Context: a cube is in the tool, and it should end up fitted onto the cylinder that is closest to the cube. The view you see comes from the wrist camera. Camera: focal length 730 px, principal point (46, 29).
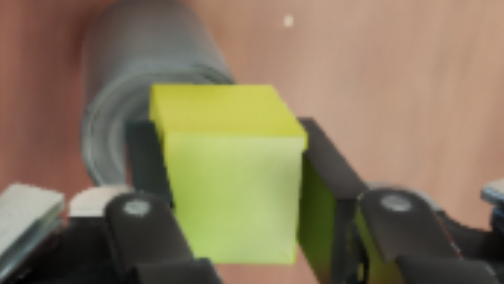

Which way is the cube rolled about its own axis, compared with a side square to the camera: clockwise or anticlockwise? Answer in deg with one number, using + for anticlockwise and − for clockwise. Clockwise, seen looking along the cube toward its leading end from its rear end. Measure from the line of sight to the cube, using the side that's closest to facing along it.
-23

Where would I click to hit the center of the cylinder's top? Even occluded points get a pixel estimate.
(167, 141)

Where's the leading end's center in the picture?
(207, 142)

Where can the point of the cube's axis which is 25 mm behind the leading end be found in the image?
(228, 192)

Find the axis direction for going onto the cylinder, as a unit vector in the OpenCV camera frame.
[0.05, -0.30, 0.95]

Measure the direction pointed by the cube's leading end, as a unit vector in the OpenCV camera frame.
[0.04, -0.27, 0.96]

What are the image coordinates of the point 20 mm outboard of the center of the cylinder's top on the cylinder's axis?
(177, 181)

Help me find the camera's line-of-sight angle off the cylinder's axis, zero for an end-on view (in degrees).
27°

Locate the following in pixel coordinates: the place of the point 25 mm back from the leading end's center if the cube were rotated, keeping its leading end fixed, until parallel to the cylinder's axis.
(226, 195)

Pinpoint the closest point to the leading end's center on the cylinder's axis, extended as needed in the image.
(168, 143)

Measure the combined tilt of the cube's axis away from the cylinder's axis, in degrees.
2°
